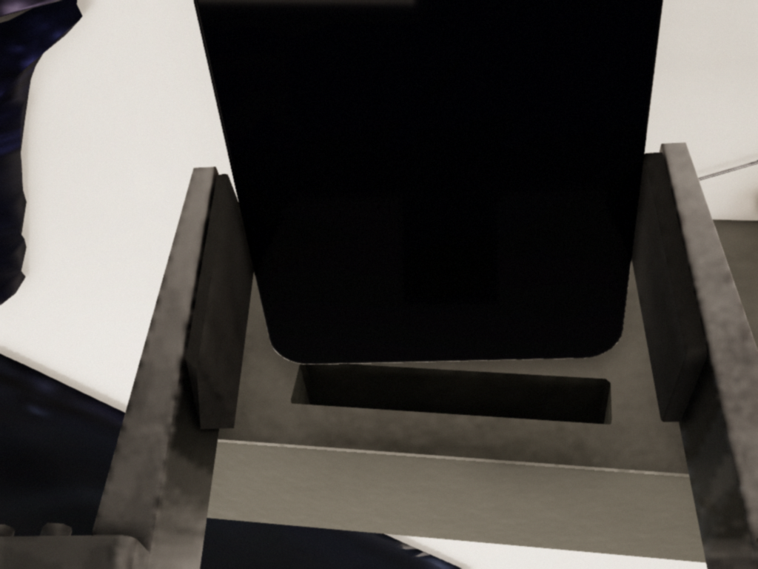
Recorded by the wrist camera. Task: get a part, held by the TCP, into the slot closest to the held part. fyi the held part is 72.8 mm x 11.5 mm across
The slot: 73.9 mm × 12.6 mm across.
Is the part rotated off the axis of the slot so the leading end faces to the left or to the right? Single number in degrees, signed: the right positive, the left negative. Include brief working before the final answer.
Leading end at [444, 343]
50 mm back along its center line: [433, 141]
If it were straight, that would be at [432, 163]
The difference has a component of 2.8 px to the right
At about 5.66 px/mm, that's 2.8 / 5.66 = 0.5 mm
Its rear end leans asin(0.5 / 50) = 1° that way, so its leading end points to the left
Answer: -1
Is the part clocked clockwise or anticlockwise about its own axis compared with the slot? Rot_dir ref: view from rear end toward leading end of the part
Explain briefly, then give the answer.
Across its leading end, its midline runs from [291, 347] to [601, 340]
Matched to the slot, that would run from [294, 337] to [603, 351]
So it's rolled about 6° anticlockwise
Answer: Anticlockwise
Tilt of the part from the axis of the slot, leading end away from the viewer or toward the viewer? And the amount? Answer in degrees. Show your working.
If it were straight, the part would be seen about 39° from end-on
It's seen about 47° from end-on
Its rear end leans 47 - 39 = 8° away from the viewer, so its leading end points toward the viewer
Answer: Toward, 8 deg
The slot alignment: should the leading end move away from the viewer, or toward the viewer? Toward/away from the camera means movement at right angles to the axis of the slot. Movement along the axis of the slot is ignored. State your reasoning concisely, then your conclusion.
Leading end at [444, 343], slot at [448, 391]
Gap along the axis ≈ 20.0 mm
Pushed straight in, it lands at [447, 398]
Its miss has a component of 7.0 px toward the viewer
Scale that way ≈ 3.51 px/mm
Offset = 7.0 / 3.51 = 2.0 mm
Answer: Away
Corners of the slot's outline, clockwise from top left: [300, 361], [610, 379], [612, 424], [289, 403]
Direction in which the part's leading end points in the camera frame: [0.08, 0.77, 0.63]
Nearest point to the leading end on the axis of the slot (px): [445, 336]
